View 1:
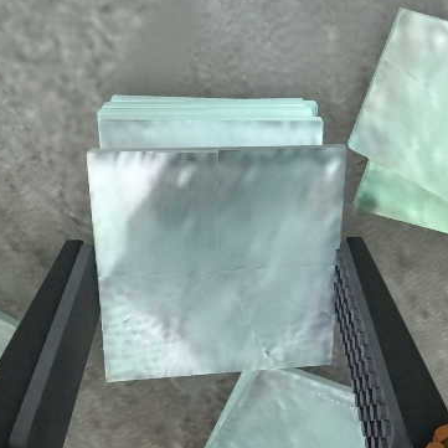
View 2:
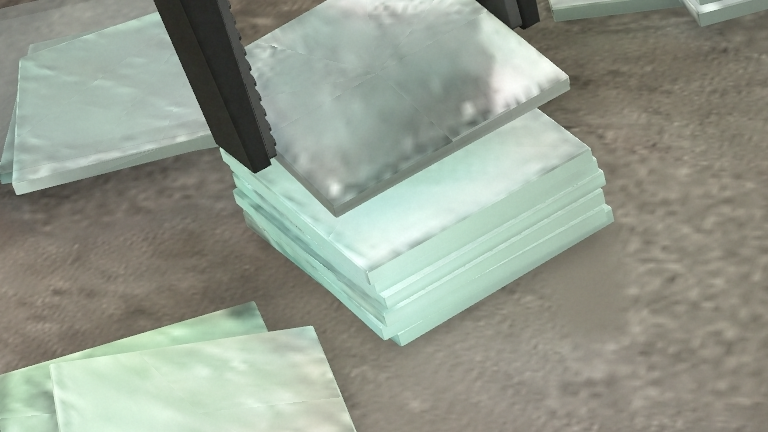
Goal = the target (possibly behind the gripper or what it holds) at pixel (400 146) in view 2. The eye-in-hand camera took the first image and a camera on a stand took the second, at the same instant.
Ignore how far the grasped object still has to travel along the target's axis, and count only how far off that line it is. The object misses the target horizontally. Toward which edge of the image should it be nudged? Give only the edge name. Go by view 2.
right

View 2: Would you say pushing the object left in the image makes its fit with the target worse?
Yes

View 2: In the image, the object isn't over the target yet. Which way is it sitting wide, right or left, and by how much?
Left, 0.7 mm

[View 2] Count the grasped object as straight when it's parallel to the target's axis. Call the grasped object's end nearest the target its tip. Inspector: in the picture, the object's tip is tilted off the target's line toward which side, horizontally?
Left

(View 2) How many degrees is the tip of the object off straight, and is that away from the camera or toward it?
4.0°, away from the camera

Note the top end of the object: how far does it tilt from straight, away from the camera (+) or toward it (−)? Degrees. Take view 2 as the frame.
-4.0°

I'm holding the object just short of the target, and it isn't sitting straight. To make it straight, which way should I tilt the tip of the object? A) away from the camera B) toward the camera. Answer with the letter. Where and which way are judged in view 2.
B
